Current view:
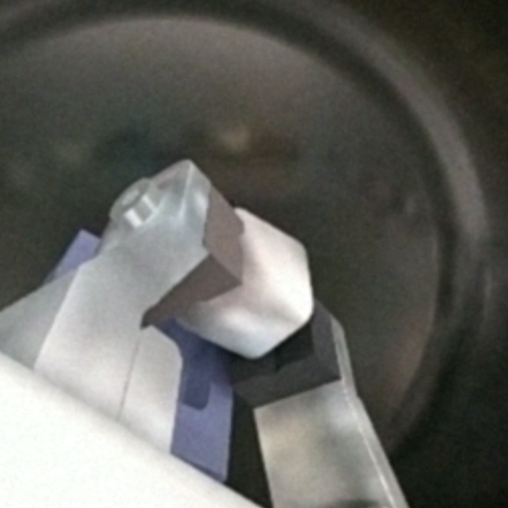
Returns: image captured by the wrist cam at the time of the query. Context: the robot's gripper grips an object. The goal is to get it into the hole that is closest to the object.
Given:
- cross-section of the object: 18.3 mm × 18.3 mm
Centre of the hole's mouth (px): [173, 349]
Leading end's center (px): [215, 307]
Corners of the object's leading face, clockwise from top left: [182, 255], [252, 292], [252, 365], [168, 327]
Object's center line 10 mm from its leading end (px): [246, 279]
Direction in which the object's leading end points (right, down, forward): [-0.58, 0.66, 0.48]
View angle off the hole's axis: 41.6°
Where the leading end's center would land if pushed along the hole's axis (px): [178, 342]
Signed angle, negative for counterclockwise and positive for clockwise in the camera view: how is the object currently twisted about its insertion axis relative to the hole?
-3.0°
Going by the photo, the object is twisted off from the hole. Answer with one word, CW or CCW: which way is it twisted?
CCW
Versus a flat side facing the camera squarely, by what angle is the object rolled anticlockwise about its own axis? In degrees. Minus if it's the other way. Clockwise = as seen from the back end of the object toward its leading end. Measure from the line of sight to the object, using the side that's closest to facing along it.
33.1
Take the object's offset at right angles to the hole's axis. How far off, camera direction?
2.2 mm too far from the camera.
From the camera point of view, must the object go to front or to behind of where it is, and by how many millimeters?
To front, 2.2 mm
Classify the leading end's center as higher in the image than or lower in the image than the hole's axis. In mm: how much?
0.4 mm higher
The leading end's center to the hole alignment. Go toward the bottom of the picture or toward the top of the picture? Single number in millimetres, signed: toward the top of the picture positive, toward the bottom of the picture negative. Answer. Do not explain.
-0.4
